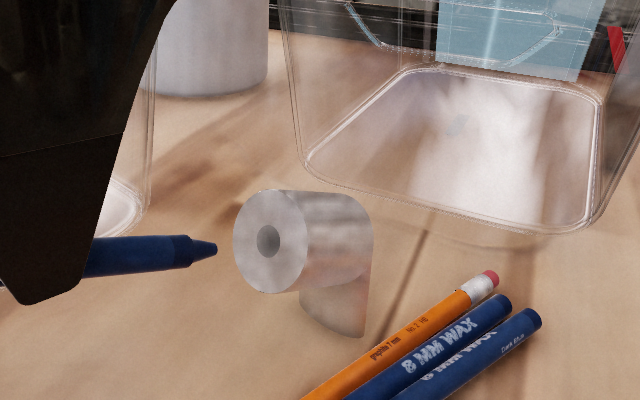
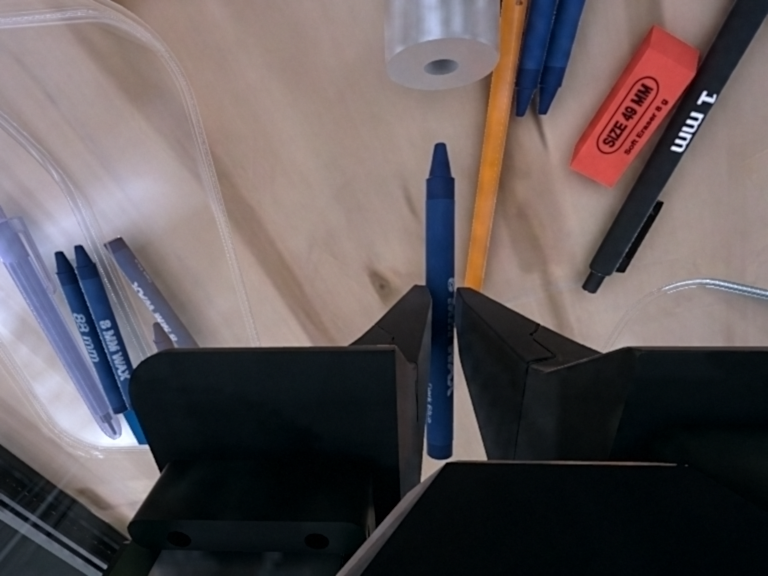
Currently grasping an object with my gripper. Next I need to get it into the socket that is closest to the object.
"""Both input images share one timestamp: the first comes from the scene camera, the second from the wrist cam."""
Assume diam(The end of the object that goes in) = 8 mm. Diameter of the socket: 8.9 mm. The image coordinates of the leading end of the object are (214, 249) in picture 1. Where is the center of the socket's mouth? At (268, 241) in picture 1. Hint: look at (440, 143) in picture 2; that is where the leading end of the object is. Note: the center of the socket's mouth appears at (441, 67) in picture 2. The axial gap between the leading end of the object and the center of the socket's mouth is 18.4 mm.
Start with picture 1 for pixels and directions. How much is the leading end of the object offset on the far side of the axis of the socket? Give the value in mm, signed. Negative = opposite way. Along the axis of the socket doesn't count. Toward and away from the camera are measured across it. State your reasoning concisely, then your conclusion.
Picture 1: leading end at (214, 249), socket at (268, 241)
Picture 2: leading end at (440, 143), socket at (441, 67)
Let g be the gap along the axis, d the offset away from picture 1's camera, and s the offset downward in picture 1
s ≈ 1.4 mm
In picture 1 it looks 13.3 mm out along the axis: 0.69 g + 0.73 d = 13.3
In picture 2 it looks -0.4 mm across the axis (right is positive): -0.94 d + 0.35 s = -0.4
Solving: g = 18.3 mm, d = 0.9 mm
So: 0.9
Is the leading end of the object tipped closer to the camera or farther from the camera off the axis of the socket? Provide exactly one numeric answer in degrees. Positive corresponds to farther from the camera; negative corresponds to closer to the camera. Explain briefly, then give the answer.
If it were straight, the object would be seen about 49° from end-on
It's seen about 50° from end-on
Its rear end leans 50 - 49 = 1° farther from the camera, so its leading end points closer to the camera
So: -1
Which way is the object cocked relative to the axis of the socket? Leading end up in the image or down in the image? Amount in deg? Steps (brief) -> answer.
Leading end at (214, 249)
30 mm back along its center line: (102, 256)
If it were straight, that would be at (103, 255)
The difference has a component of 1.9 px down in the image
At about 4.83 px/mm, that's 1.9 / 4.83 = 0.4 mm
Its rear end leans asin(0.4 / 30) = 1° that way, so its leading end points up in the image
So: 1° up
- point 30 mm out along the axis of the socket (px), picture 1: (178, 245)
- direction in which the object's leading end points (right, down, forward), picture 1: [0.63, 0.01, 0.78]
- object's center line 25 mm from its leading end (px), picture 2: (440, 237)
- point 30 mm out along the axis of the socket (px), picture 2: (441, 186)
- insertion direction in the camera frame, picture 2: [-0.02, -0.99, -0.11]
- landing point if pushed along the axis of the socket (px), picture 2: (439, 70)
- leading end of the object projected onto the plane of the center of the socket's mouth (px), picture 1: (265, 246)
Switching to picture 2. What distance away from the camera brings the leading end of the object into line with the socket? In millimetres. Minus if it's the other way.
-1.6
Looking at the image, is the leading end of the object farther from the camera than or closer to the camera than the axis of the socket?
farther
